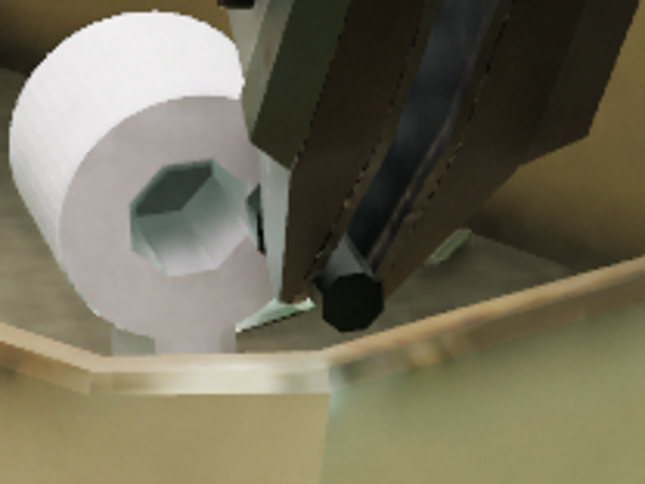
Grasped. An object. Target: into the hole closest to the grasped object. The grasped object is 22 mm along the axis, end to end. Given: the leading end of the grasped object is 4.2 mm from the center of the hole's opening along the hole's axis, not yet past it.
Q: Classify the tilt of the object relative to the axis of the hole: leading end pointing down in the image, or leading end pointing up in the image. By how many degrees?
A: down, 2.0°

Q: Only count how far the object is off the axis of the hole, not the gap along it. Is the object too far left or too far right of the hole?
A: right

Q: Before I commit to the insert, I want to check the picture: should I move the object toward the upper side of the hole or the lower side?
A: Move it toward the lower side in the picture.

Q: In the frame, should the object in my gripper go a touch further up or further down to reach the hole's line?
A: down
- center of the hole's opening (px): [189, 218]
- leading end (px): [292, 209]
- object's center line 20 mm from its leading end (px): [348, 296]
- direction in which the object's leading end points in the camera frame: [-0.24, -0.37, 0.90]
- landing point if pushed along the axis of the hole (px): [280, 190]
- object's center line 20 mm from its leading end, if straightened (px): [353, 302]
